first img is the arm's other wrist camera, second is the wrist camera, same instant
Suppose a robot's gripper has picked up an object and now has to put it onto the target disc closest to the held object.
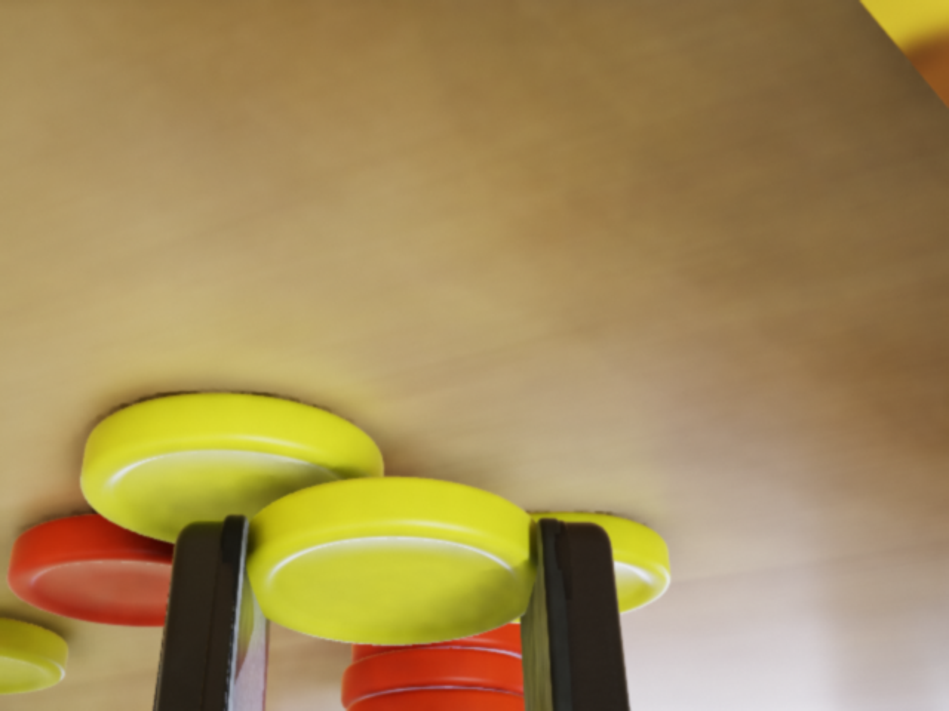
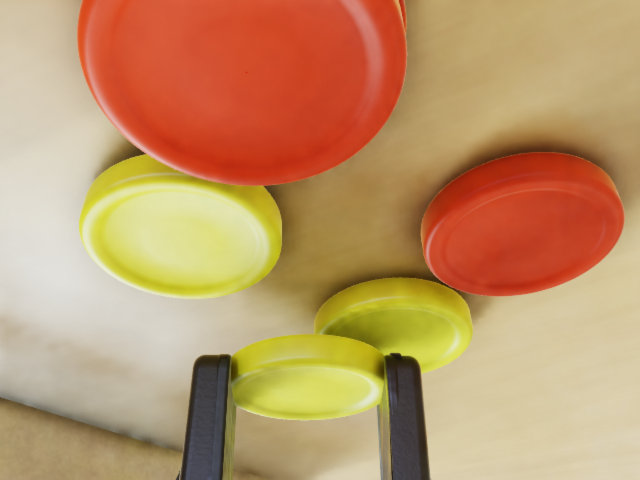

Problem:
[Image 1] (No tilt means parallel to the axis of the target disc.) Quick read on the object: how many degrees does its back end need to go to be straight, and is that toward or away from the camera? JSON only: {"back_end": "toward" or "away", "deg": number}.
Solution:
{"back_end": "away", "deg": 5}

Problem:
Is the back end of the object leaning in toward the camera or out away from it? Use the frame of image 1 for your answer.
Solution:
toward

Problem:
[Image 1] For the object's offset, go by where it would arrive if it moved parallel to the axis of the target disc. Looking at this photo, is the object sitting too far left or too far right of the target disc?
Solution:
It's sitting too far right.

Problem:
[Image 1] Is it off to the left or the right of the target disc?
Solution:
right
